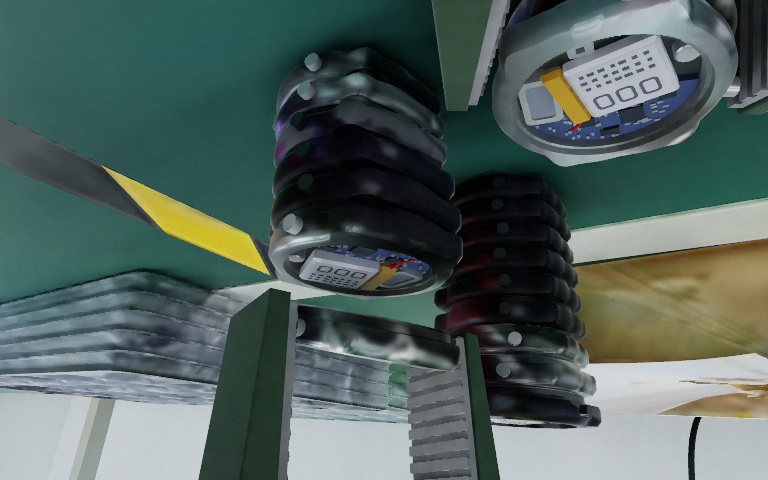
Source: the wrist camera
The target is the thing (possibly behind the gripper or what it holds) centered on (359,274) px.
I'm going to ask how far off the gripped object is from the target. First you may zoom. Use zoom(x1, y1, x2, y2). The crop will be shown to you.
zoom(160, 130, 470, 440)
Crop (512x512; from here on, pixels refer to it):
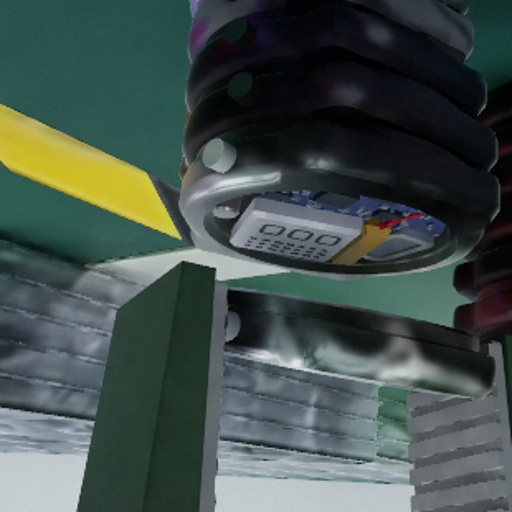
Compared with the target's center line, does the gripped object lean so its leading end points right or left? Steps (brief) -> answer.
Leading end at (345, 311)
10 mm back along its center line: (333, 375)
If it were straight, that would be at (339, 375)
The difference has a component of 6.4 px left
At about 6.49 px/mm, that's 6.4 / 6.49 = 1.0 mm
Its rear end leans asin(1.0 / 10) = 6° that way, so its leading end points right
Answer: Right
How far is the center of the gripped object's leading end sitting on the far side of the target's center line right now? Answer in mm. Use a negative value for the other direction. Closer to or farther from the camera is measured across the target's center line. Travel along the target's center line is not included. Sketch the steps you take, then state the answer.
Leading end at (345, 311), target at (328, 238)
Gap along the axis ≈ 8.2 mm
Pushed straight on, it lands at (349, 261)
Its miss has a component of 21.1 px to the far side
Scale that way ≈ 1.93 px/mm
Offset = 21.1 / 1.93 = 10.9 mm
Answer: +10.9
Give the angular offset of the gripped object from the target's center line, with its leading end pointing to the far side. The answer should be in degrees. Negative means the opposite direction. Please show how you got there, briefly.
If it were straight, the gripped object would be seen about 77° from end-on
It's seen about 87° from end-on
Its rear end leans 87 - 77 = 10° to the far side, so its leading end points to the near side
Answer: -10
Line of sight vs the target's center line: 72 degrees
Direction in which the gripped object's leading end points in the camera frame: [0.18, -0.96, 0.20]
